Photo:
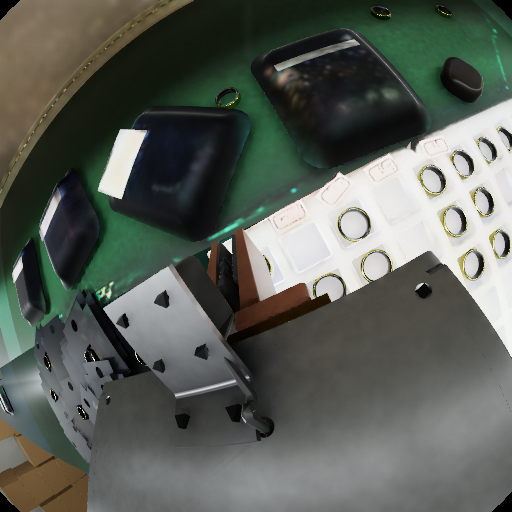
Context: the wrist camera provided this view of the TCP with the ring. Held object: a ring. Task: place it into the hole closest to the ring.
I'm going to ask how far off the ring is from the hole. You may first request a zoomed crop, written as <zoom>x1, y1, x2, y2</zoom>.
<zoom>210, 220, 310, 320</zoom>
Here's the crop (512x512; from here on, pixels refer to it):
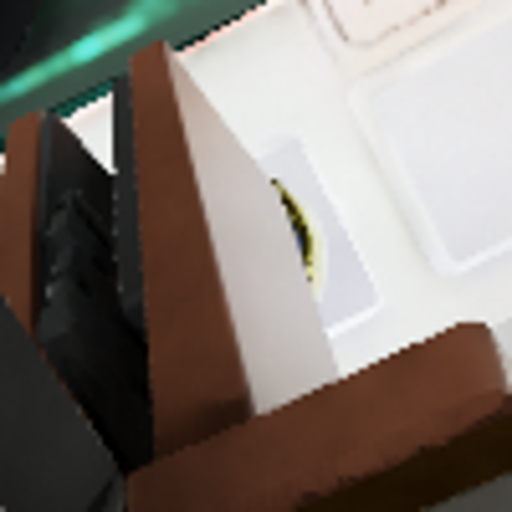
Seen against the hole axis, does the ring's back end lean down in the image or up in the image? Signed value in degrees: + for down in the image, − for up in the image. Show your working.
Leading end at [239, 263]
10 mm back along its center line: [212, 258]
If it were straight, that would be at [216, 268]
The difference has a component of 10.6 px up in the image
At about 8.41 px/mm, that's 10.6 / 8.41 = 1.3 mm
Its back end leans asin(1.3 / 10) = 7° that way, so its leading end points down in the image
So: -7
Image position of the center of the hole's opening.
[247, 260]
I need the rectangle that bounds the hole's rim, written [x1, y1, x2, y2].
[118, 120, 384, 395]
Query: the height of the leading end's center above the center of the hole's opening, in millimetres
7.1 mm
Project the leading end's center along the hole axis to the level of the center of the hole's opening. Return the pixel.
[254, 260]
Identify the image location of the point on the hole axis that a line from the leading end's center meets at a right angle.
[232, 263]
